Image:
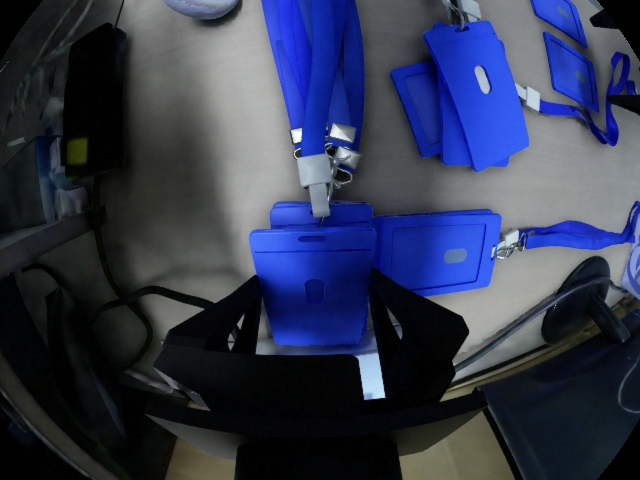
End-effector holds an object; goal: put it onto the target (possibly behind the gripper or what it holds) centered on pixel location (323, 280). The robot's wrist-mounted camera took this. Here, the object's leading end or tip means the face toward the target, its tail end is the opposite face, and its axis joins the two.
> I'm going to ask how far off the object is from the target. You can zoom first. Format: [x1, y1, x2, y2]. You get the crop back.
[150, 160, 420, 430]
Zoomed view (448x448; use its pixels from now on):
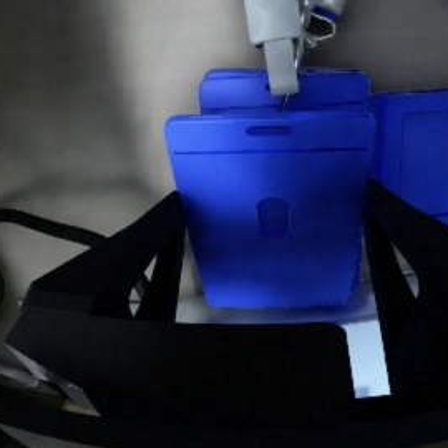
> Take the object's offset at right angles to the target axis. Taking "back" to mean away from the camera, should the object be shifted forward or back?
forward
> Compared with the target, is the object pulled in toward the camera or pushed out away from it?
Pushed out
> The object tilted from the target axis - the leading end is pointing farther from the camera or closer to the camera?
closer
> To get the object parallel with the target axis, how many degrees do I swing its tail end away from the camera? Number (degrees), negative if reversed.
-17
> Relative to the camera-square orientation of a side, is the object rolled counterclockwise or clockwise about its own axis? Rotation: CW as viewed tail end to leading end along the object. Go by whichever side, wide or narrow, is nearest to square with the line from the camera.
counterclockwise
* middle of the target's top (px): (288, 199)
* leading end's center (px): (274, 228)
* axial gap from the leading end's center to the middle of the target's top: 0.0190 m
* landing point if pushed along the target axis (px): (273, 205)
